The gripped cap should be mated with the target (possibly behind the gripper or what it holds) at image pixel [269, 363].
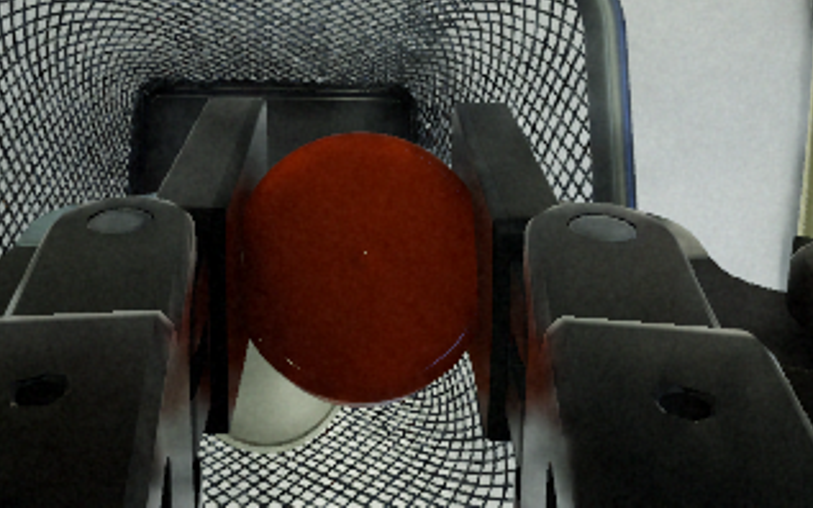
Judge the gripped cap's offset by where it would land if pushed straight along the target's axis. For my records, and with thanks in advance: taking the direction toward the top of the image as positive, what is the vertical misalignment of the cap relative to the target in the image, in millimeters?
+12 mm
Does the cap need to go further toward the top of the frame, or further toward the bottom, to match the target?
Further toward the bottom
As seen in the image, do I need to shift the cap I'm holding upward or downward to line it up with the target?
downward
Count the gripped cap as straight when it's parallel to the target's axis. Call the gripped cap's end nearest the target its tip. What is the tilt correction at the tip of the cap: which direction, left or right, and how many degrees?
Left, 5°
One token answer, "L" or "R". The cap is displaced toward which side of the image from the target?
R
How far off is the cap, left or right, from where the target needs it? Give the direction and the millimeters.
11 mm right
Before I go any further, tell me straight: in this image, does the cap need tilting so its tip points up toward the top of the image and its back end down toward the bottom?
Yes
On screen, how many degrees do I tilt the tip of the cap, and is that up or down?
12°, up
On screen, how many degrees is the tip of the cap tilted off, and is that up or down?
12°, down
